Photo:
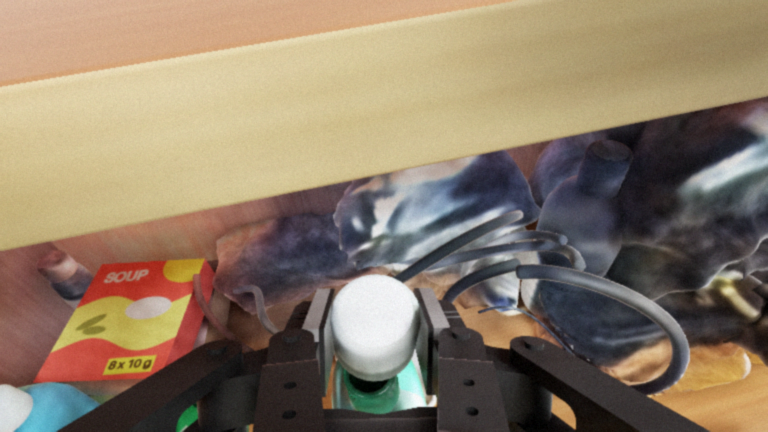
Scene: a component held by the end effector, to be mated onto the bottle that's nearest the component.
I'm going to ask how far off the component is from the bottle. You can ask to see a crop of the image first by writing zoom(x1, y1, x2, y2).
zoom(280, 250, 450, 420)
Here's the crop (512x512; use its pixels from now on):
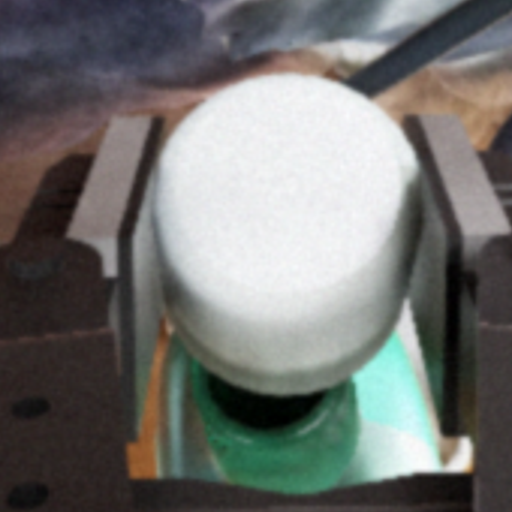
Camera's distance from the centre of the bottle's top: 18.1 cm
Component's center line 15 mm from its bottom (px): (287, 217)
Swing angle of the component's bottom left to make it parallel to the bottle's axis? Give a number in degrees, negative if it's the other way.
-5
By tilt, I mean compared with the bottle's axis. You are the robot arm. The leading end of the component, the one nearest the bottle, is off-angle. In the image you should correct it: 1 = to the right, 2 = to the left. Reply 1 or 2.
1
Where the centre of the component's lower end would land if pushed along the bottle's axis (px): (301, 348)
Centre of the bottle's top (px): (269, 363)
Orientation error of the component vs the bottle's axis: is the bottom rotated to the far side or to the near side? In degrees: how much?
Far side, 7°
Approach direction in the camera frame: [0.08, 0.70, 0.71]
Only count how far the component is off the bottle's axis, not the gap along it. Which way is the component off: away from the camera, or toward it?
away
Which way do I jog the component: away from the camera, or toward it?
toward
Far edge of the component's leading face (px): (260, 159)
